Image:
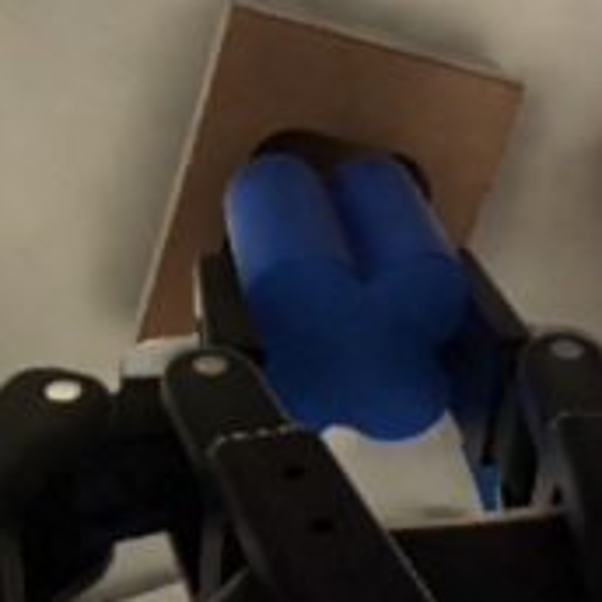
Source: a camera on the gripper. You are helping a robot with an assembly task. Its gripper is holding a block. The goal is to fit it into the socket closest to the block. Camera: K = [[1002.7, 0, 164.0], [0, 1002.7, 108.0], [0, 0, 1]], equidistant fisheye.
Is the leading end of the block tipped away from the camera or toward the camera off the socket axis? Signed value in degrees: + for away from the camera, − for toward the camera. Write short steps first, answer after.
If it were straight, the block would be seen about 24° from end-on
It's seen about 29° from end-on
Its back end leans 29 - 24 = 5° away from the camera, so its leading end points toward the camera
Answer: -5
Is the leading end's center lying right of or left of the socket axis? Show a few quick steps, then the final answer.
Leading end at x=316, y=241, socket at x=325, y=230
Gap along the axis ≈ 4.5 mm
Pushed straight in, it lands at x=314, y=232
Its miss has a component of 11.2 px left
Scale that way ≈ 5.13 px/mm
Offset = 11.2 / 5.13 = 2.2 mm
Answer: left
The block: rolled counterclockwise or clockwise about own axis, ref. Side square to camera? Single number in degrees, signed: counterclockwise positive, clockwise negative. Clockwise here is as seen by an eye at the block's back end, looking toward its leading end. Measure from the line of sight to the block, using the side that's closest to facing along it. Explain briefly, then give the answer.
Across its leading end, its midline runs from x=221, y=240 to x=408, y=240
Square to the camera, that would run from x=226, y=270 to x=406, y=210
So it's rolled about 21° clockwise
Answer: -21
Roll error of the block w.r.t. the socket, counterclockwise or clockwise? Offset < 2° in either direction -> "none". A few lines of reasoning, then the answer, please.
Across its leading end, its midline runs from x=221, y=240 to x=408, y=240
Matched to the socket, that would run from x=225, y=221 to x=403, y=259
So it's rolled about 13° counterclockwise
Answer: counterclockwise
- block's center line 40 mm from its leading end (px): x=355, y=359
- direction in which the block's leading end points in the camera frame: [-0.02, -0.35, 0.94]
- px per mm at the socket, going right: 5.1
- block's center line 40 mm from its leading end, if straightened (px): x=343, y=341
